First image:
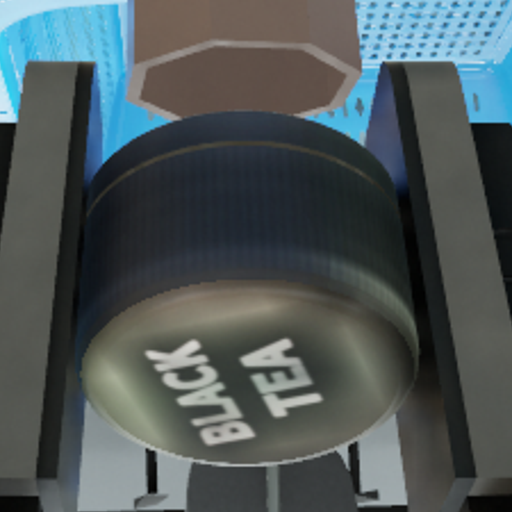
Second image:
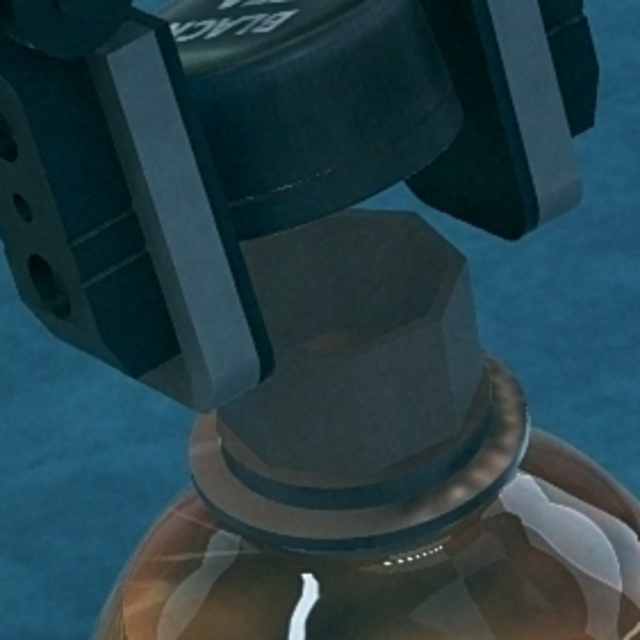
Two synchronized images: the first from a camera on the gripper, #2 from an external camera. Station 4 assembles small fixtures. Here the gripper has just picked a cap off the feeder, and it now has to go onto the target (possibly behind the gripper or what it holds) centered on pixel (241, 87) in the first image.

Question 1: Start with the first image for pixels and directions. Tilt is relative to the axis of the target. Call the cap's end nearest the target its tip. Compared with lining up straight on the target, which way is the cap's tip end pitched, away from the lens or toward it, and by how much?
Away from the lens, 20°
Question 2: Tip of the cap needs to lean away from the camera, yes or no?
No
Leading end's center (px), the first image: (240, 214)
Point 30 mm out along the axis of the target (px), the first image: (255, 425)
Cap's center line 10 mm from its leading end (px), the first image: (244, 313)
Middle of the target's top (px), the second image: (333, 282)
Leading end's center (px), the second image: (308, 172)
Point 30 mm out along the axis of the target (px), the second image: (288, 8)
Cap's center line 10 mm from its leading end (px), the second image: (270, 72)
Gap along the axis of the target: 13 mm
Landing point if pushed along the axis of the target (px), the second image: (327, 284)
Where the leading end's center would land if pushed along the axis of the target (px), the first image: (235, 86)
